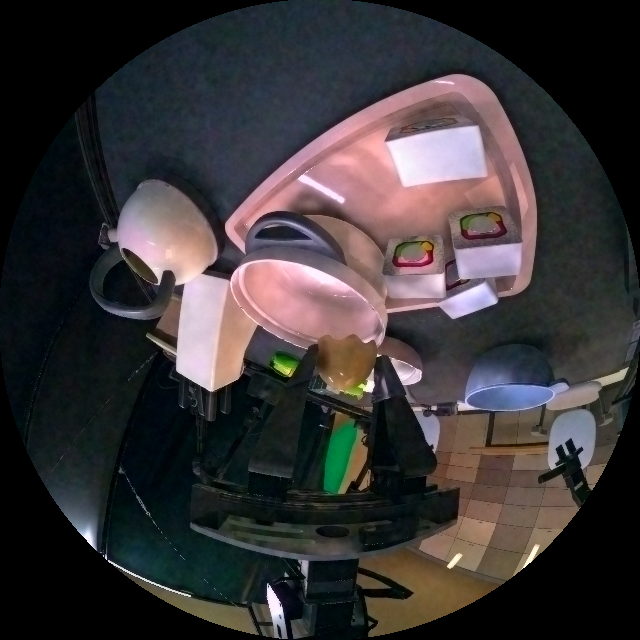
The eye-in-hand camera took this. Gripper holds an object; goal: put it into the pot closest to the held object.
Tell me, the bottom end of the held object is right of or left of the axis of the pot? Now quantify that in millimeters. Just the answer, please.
Right, 33.1 mm
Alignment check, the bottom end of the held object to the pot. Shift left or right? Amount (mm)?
Left, 33.1 mm
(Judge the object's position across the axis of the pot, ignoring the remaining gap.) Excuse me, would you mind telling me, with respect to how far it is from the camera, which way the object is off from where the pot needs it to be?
Too near the camera
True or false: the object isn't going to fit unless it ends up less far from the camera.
False
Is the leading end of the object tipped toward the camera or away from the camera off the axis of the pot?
Toward
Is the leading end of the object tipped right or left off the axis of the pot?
Left
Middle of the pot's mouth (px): (302, 319)
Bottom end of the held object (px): (346, 340)
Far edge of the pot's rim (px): (298, 345)
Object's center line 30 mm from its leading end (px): (338, 384)
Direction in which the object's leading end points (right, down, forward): [0.20, -0.88, 0.42]
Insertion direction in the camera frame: [0.32, -0.83, 0.45]
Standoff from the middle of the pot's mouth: 6.5 mm
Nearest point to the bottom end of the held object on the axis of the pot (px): (299, 327)
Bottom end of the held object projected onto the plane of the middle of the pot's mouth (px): (348, 331)
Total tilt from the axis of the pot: 8°
